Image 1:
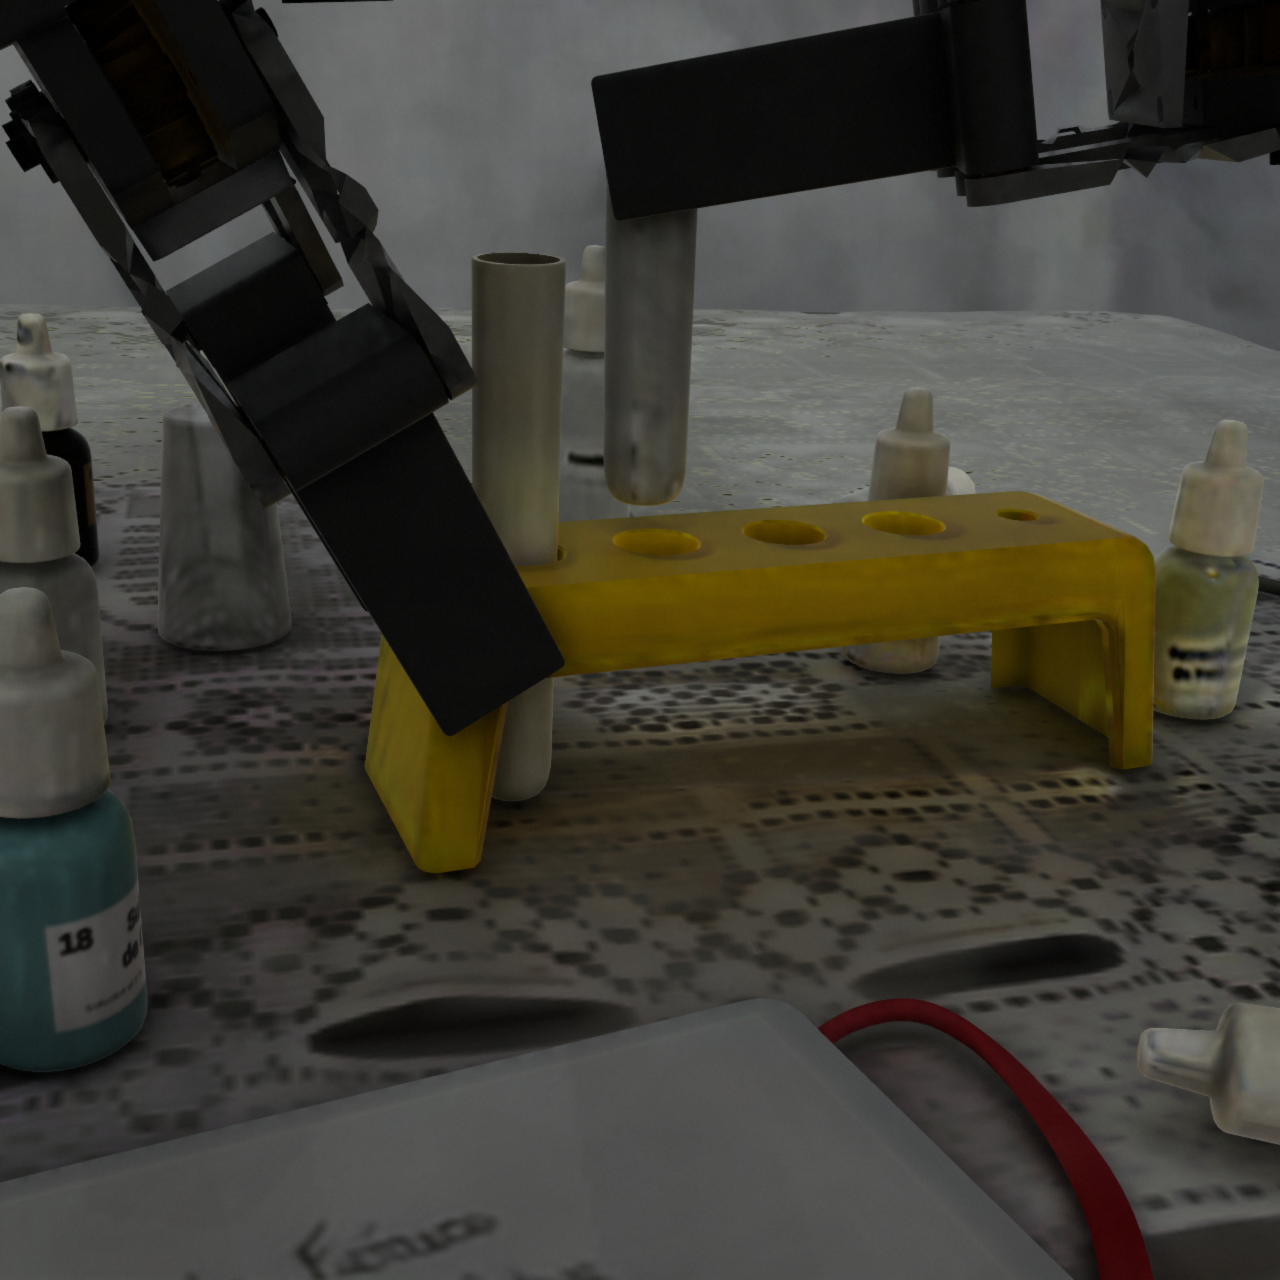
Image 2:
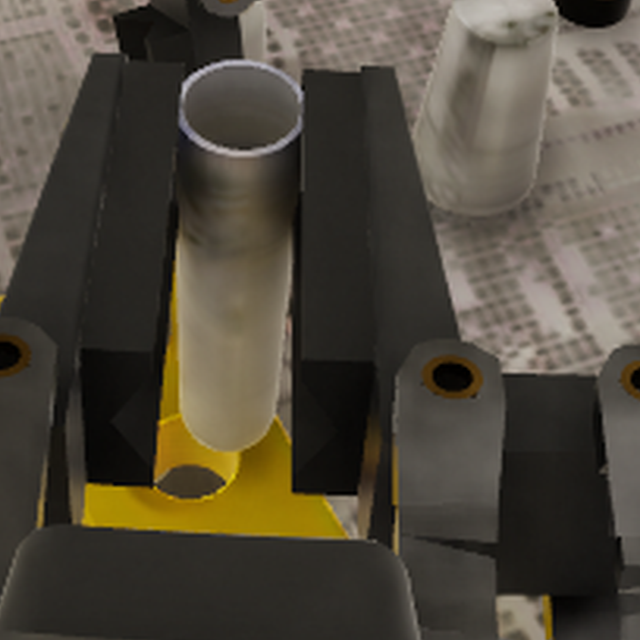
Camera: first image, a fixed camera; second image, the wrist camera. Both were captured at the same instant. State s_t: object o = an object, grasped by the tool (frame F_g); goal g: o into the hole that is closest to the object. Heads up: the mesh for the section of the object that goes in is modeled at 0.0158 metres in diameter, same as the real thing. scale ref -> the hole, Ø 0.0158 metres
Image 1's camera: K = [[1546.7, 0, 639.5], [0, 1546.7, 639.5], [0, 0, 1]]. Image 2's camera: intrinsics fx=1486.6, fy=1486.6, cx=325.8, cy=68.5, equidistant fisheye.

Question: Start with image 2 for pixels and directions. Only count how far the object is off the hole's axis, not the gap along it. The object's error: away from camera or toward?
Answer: Away from the camera.

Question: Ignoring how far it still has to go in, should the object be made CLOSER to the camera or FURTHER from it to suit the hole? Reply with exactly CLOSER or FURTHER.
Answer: CLOSER

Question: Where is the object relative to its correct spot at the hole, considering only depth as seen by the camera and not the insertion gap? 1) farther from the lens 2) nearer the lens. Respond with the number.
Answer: 1

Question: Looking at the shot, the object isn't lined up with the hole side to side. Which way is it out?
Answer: Right

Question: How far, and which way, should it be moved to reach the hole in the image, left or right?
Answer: 6 mm left

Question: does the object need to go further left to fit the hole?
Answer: yes
